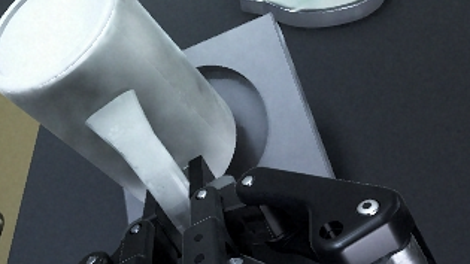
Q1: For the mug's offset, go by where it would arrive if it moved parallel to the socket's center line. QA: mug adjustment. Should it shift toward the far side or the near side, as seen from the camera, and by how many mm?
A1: Near side, 8.8 mm
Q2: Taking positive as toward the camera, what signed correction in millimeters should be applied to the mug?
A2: +8.8 mm
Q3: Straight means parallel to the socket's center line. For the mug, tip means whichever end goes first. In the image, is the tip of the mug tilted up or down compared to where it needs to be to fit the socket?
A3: down
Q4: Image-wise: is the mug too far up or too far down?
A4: Too far down
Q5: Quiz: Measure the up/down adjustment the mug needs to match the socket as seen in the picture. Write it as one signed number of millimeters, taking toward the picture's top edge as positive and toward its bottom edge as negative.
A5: +16.2 mm
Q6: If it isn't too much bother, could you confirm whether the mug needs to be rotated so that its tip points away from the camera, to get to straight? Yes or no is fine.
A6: Yes
